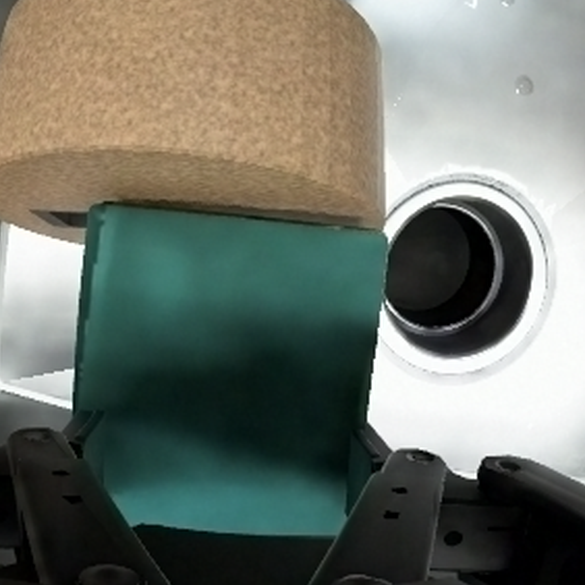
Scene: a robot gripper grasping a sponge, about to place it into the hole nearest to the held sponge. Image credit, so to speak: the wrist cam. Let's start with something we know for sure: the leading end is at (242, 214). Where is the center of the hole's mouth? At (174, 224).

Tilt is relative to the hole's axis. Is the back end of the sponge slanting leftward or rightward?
It slants leftward.
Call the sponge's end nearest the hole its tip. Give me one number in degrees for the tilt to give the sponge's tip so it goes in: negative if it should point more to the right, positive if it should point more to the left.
+1.6°
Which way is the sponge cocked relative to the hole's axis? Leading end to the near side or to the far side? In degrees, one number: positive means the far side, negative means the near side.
-9.2
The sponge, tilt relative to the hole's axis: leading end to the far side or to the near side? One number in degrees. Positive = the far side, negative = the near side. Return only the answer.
-9.2
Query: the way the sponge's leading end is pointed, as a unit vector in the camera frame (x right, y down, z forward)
[0.10, -0.99, 0.01]
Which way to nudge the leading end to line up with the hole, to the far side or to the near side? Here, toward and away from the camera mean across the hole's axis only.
Far side
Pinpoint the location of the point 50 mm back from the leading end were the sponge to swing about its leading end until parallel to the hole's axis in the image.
(229, 414)
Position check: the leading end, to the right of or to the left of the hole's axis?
Right
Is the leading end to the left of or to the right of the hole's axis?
Right
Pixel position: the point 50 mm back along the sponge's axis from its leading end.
(222, 408)
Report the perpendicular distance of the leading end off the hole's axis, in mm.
34.7 mm
